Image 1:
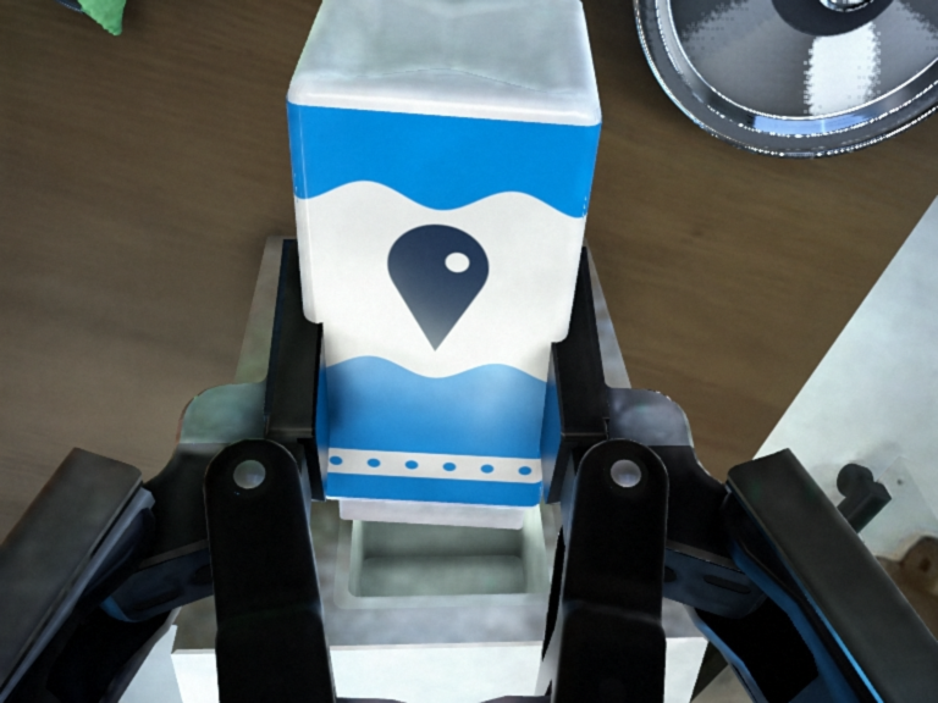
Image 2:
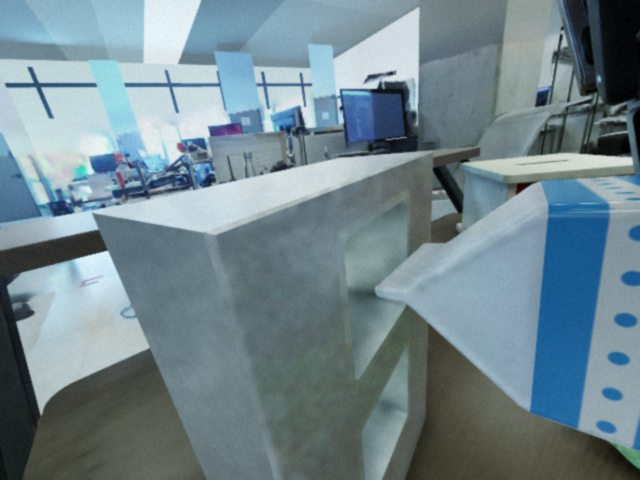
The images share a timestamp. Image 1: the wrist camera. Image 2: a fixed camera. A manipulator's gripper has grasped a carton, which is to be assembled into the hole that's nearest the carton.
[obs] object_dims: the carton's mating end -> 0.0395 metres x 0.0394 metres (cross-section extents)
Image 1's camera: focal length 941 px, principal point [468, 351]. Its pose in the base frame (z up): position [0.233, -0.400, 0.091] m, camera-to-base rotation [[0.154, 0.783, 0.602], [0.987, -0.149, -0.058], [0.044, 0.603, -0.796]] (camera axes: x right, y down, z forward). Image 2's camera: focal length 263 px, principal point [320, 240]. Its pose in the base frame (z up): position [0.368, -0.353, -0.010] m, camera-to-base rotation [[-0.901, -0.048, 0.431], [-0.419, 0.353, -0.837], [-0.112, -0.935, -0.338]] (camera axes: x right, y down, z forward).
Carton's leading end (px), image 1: [431, 521]
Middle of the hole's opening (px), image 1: [447, 519]
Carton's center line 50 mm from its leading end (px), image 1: [438, 341]
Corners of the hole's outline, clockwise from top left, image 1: [356, 454], [531, 453], [553, 593], [347, 597]
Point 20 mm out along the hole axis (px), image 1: [449, 451]
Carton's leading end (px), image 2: [402, 264]
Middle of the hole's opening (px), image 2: [384, 281]
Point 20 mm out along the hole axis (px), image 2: [458, 297]
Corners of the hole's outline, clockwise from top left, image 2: [342, 241], [407, 197], [407, 303], [356, 383]
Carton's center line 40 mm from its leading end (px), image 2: [599, 286]
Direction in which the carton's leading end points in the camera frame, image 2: [-0.79, -0.05, 0.61]
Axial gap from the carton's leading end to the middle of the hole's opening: 4.3 mm
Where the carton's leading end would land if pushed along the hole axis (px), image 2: [388, 262]
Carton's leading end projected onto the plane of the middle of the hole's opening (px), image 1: [431, 535]
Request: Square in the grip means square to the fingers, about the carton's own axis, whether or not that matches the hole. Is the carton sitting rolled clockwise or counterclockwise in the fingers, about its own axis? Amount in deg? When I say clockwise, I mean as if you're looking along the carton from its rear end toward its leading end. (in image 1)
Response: Clockwise, 5 degrees
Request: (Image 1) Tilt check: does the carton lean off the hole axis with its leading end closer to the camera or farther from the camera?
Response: Farther
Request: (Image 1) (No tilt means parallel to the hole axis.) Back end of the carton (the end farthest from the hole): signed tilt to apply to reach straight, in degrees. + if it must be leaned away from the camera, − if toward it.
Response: 4°
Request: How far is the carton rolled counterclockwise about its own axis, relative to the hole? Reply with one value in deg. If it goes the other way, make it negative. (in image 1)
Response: -5
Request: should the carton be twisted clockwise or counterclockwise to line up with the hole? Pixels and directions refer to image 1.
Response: counterclockwise
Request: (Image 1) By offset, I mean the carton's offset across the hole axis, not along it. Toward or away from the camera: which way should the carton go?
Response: Away from the camera
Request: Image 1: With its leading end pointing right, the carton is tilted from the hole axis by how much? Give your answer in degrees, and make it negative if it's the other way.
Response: -1
